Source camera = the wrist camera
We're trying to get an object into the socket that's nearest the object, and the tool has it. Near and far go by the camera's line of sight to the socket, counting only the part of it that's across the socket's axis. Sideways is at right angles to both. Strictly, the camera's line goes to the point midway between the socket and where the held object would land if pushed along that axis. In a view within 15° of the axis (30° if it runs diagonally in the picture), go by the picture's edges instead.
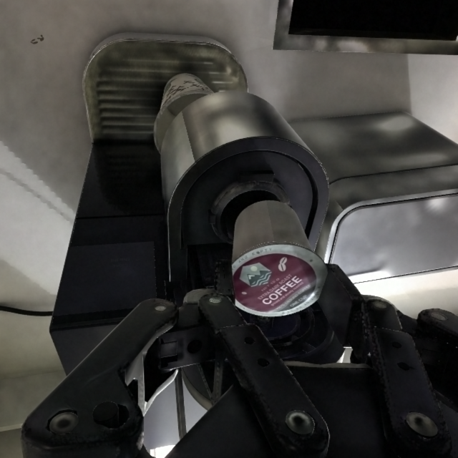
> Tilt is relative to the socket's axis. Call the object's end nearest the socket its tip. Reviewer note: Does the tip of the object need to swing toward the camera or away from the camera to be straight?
The tip needs to swing 4.8° toward the camera.

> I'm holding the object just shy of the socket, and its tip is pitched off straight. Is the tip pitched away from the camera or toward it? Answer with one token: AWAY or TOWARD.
AWAY

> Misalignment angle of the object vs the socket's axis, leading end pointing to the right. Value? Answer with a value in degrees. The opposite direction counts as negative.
9.5

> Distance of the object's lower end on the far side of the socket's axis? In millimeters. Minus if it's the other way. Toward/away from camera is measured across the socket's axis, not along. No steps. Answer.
-21.8

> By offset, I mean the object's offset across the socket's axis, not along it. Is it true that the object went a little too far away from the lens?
No
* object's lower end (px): (266, 226)
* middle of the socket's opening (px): (252, 217)
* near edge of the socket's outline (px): (241, 193)
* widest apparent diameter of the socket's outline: 66 px
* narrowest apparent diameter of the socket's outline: 50 px
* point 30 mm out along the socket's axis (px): (264, 245)
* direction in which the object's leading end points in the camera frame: [-0.01, -0.62, 0.79]
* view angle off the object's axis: 38.2 degrees
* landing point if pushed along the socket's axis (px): (250, 191)
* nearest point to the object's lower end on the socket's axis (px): (267, 254)
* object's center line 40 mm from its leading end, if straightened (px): (289, 276)
